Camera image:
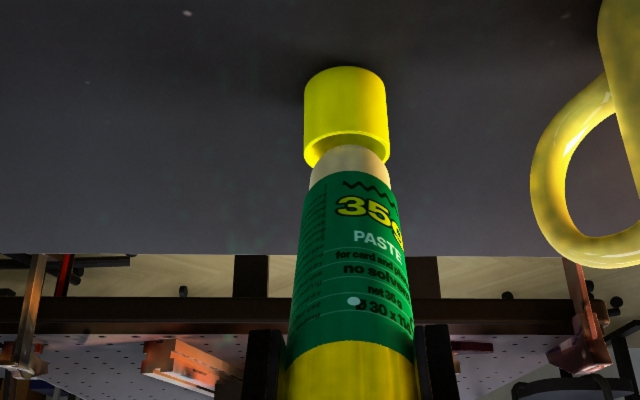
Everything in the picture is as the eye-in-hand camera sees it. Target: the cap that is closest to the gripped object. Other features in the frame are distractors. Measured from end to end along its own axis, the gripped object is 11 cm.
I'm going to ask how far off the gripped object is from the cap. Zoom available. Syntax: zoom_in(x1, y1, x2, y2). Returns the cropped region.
zoom_in(160, 50, 510, 400)
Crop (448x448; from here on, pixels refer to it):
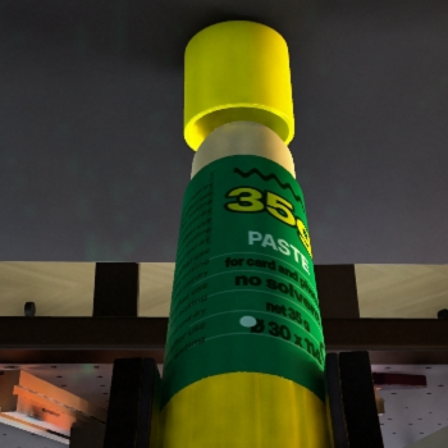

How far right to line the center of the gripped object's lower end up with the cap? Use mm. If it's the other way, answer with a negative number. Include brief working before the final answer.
Leading end at [242, 160], cap at [239, 134]
Gap along the axis ≈ 8.6 mm
Pushed straight in, it lands at [241, 133]
Its miss has a component of 2.4 px right
Scale that way ≈ 3.61 px/mm
Offset = 2.4 / 3.61 = 0.7 mm
=> -0.7

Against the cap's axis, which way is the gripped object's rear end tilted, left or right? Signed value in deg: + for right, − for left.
-1

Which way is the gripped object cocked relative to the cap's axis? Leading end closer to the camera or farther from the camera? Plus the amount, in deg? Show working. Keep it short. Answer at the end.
If it were straight, the gripped object would be seen about 61° from end-on
It's seen about 29° from end-on
Its rear end leans 61 - 29 = 32° closer to the camera, so its leading end points farther from the camera
=> 32° farther

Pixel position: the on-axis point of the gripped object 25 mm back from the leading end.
[243, 210]

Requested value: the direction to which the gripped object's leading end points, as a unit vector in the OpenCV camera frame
[0.04, -0.52, 0.85]

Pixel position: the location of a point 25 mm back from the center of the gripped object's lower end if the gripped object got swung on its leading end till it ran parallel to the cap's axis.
[245, 246]

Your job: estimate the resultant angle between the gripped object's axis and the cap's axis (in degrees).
32
